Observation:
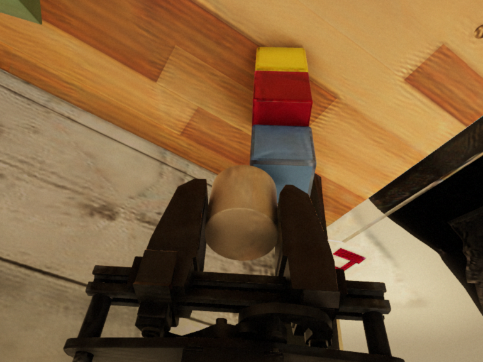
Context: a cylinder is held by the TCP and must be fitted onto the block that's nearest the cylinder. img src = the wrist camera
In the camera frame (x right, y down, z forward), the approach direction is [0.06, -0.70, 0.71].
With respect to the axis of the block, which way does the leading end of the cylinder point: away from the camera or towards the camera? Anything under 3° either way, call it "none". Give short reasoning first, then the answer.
Leading end at (244, 190)
20 mm back along its center line: (241, 221)
If it were straight, that would be at (241, 225)
The difference has a component of 4.1 px towards the camera
At about 1.52 px/mm, that's 4.1 / 1.52 = 2.7 mm
Its back end leans asin(2.7 / 20) = 8° that way, so its leading end points away from the camera
Final answer: Away
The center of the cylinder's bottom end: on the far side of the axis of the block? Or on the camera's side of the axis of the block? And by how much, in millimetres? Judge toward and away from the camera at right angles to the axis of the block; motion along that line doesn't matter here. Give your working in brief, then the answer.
Leading end at (244, 190), block at (280, 185)
Gap along the axis ≈ 8.3 mm
Pushed straight on, it lands at (245, 178)
Its miss has a component of 6.2 px towards the camera
Scale that way ≈ 1.5 px/mm
Offset = 6.2 / 1.5 = 4.1 mm
Final answer: Camera's side, 4.1 mm
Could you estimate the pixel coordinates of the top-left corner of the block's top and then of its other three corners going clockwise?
(249, 160), (317, 163), (308, 206), (248, 204)
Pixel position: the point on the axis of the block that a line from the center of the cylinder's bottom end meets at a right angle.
(281, 197)
